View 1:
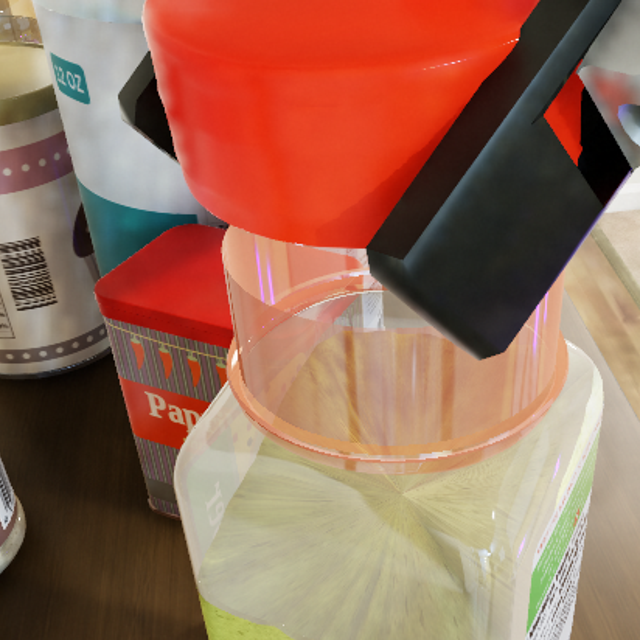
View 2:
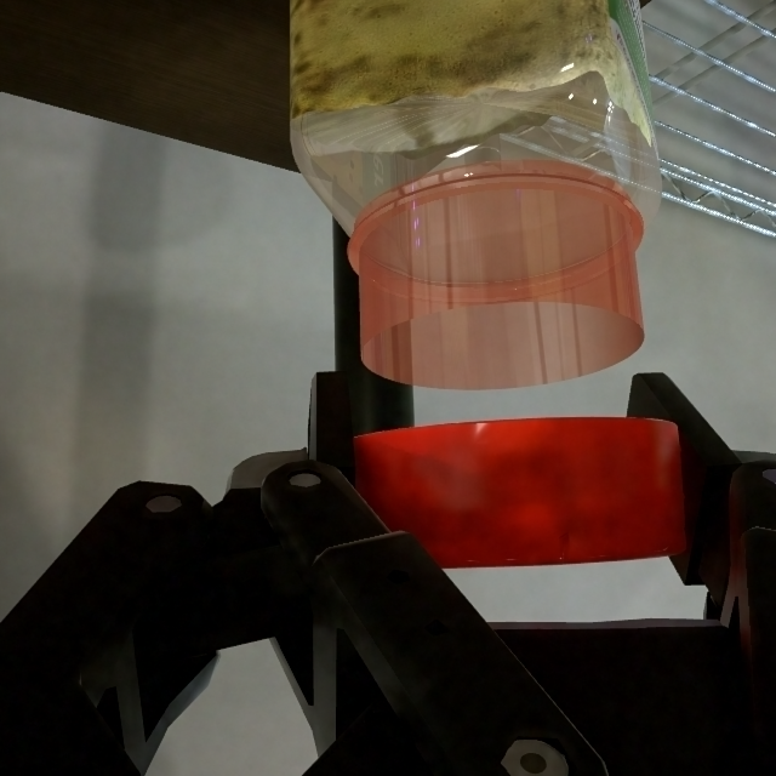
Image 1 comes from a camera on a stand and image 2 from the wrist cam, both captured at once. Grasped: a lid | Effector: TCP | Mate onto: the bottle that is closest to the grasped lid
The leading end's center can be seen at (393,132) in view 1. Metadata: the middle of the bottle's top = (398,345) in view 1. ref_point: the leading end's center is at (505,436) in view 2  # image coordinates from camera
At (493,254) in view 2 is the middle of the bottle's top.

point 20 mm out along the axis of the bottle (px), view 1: (395,225)
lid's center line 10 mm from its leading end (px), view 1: (384,56)
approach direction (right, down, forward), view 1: [0.00, 0.77, 0.64]
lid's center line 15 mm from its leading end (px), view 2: (511,526)
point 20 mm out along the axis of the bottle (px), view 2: (500,361)
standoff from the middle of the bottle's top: 3.33 cm
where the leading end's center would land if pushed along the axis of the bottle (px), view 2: (493,254)
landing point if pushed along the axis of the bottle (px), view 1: (398,345)

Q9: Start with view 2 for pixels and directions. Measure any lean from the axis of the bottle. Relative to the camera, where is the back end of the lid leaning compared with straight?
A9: Away from the camera

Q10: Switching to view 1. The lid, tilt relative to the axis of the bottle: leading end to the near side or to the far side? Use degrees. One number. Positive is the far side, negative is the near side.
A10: 5
